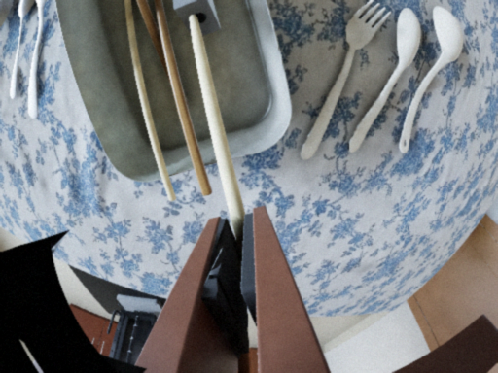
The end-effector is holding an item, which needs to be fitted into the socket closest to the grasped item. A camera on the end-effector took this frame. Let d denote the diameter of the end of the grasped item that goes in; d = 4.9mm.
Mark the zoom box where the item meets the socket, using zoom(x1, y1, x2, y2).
zoom(140, 0, 240, 100)
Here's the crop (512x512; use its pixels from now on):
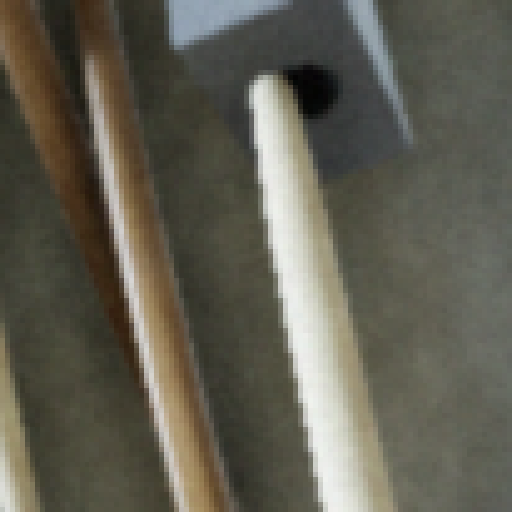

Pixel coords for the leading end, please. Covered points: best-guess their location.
(270, 84)

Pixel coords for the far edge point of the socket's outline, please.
(306, 120)

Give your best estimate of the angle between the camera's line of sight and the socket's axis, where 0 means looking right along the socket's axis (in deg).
42

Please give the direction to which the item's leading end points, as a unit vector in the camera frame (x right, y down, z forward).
[-0.24, -0.97, 0.04]

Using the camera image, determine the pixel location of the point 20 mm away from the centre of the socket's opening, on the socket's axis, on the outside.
(330, 228)

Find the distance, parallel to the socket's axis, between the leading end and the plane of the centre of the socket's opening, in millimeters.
1 mm

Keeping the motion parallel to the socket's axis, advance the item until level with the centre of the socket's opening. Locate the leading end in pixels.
(268, 78)

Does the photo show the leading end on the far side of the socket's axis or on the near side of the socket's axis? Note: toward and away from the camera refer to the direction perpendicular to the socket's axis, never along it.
Near side

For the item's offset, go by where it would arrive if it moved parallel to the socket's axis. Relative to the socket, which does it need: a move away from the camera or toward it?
away

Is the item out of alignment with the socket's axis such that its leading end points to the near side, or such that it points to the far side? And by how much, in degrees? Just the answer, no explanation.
0°

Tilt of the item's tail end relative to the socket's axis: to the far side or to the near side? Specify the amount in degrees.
0°

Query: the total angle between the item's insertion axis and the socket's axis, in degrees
0
